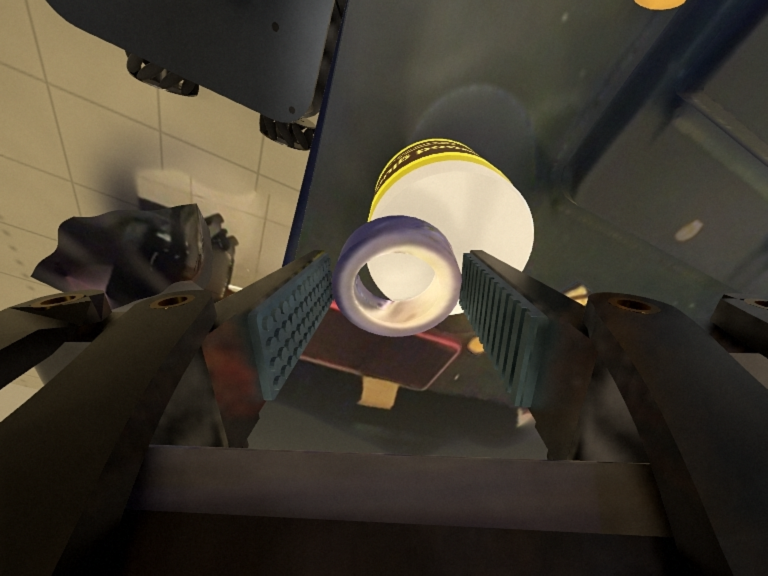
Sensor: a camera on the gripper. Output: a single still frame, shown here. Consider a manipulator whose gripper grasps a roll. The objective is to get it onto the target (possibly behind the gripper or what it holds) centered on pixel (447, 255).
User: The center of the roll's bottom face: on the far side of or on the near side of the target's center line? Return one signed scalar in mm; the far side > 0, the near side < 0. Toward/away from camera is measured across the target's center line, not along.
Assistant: 2.6
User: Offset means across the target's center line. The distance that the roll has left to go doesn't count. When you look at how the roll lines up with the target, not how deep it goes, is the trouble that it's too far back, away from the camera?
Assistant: Yes
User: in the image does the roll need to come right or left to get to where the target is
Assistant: right
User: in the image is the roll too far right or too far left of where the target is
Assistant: too far left
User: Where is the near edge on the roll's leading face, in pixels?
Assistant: x=385, y=215
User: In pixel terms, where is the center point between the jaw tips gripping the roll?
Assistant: x=396, y=277
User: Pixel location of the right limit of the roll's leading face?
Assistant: x=455, y=261
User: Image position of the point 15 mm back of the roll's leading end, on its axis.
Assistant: x=396, y=288
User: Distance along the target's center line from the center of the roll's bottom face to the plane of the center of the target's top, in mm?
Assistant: 2.0 mm
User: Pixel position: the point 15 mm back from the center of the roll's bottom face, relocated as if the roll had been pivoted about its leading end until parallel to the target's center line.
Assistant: x=396, y=289
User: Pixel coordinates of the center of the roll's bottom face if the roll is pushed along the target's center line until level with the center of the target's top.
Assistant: x=396, y=268
